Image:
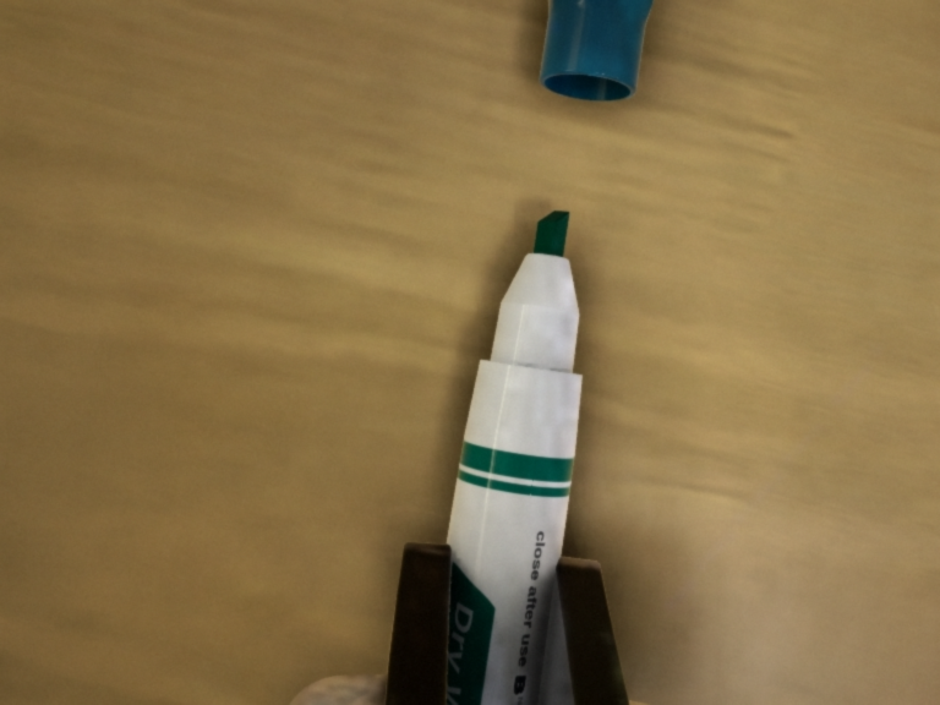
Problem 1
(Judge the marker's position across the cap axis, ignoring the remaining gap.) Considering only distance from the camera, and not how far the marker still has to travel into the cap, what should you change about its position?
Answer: Move it closer to the camera
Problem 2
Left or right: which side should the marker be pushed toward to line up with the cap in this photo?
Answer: right
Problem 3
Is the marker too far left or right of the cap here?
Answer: left
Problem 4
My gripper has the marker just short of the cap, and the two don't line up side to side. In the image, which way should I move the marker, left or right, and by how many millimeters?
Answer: Right, 1.7 mm
